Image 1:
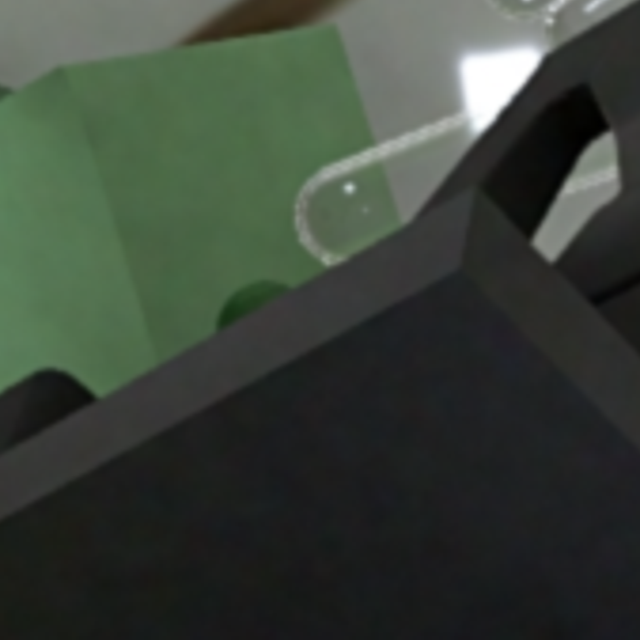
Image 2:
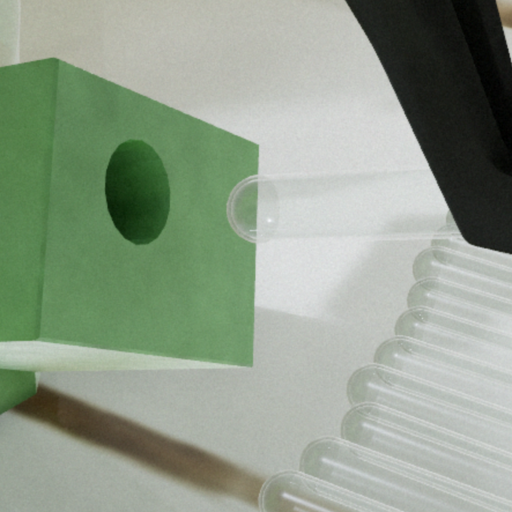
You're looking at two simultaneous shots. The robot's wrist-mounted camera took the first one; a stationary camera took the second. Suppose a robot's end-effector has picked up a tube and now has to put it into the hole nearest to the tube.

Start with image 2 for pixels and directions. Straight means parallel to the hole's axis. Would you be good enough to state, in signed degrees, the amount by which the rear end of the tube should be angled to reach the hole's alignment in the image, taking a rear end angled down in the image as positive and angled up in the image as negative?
-2°
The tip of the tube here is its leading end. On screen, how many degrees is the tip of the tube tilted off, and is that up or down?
2°, up
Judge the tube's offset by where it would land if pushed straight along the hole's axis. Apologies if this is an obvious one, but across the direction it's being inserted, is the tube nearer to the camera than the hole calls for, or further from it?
further
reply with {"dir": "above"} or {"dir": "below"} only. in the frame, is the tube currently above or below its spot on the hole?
{"dir": "below"}
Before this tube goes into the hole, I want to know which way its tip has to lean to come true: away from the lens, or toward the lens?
Toward the lens
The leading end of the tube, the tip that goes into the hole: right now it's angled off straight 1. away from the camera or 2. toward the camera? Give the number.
1
